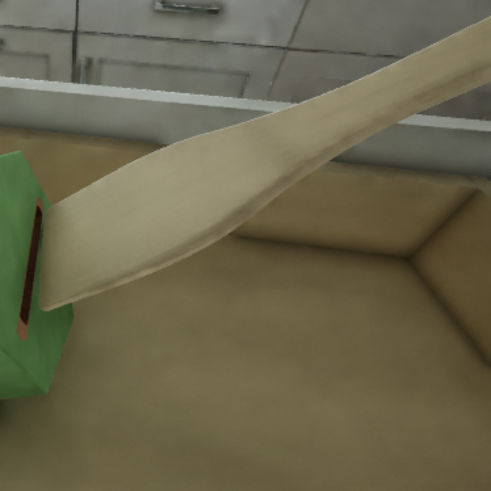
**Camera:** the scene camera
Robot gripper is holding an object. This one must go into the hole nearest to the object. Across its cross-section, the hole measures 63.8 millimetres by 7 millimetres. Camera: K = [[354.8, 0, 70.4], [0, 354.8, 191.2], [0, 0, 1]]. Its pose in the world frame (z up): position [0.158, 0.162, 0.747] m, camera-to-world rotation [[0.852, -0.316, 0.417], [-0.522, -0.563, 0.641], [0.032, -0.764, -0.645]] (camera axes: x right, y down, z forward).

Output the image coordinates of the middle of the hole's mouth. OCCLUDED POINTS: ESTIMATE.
x=32, y=256
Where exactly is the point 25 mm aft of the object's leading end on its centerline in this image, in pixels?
x=90, y=233
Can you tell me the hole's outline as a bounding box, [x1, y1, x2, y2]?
[19, 203, 42, 327]
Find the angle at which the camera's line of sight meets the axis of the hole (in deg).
67
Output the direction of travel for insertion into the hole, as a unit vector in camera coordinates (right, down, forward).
[-0.94, 0.25, 0.25]
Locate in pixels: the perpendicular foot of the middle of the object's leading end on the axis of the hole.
x=41, y=254
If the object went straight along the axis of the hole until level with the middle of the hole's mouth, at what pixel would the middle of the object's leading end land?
x=33, y=256
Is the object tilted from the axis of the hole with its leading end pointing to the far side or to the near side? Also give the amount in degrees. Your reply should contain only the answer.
7° to the far side
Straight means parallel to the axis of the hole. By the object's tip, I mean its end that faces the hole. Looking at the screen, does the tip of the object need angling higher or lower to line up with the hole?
Higher
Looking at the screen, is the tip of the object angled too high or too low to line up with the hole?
Too low
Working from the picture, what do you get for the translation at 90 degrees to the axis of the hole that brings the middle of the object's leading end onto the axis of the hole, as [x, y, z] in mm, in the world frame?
[-0.2, -0.1, 0.3]
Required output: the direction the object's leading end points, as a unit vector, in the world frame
[-0.72, 0.40, -0.56]
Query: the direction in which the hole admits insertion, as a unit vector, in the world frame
[-0.77, 0.51, -0.38]
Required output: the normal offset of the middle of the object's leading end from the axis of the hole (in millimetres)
0.4
